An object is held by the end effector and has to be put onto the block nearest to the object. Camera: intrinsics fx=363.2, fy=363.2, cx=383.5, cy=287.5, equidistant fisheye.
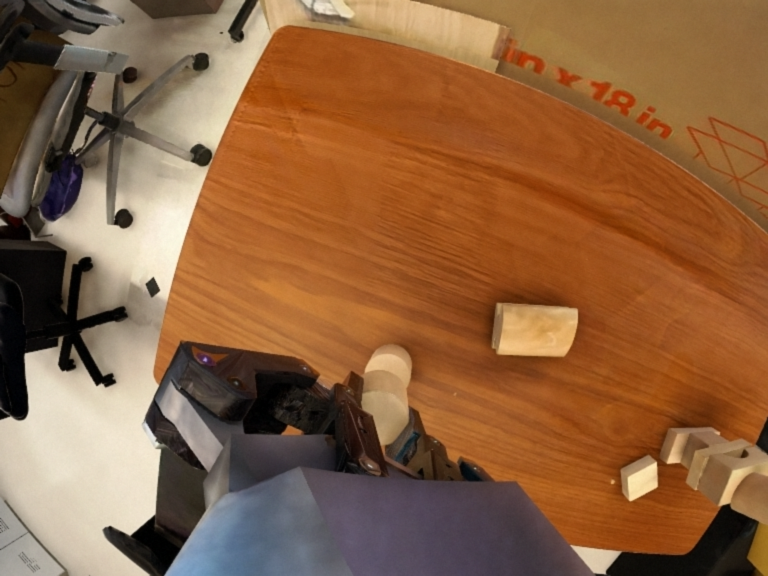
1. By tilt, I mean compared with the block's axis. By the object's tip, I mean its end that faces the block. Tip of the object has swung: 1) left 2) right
1

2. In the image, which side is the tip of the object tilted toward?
Left

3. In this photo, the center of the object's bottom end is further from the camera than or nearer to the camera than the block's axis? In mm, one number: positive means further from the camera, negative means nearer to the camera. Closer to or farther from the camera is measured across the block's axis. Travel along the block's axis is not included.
0.2

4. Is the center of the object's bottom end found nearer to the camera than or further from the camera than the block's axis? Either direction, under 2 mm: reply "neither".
neither
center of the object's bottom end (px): (379, 394)
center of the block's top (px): (387, 376)
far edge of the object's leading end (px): (370, 417)
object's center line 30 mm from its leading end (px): (376, 419)
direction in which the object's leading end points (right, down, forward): [0.03, -0.09, 1.00]
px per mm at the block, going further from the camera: 1.5
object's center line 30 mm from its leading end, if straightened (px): (370, 416)
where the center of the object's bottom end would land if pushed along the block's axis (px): (386, 376)
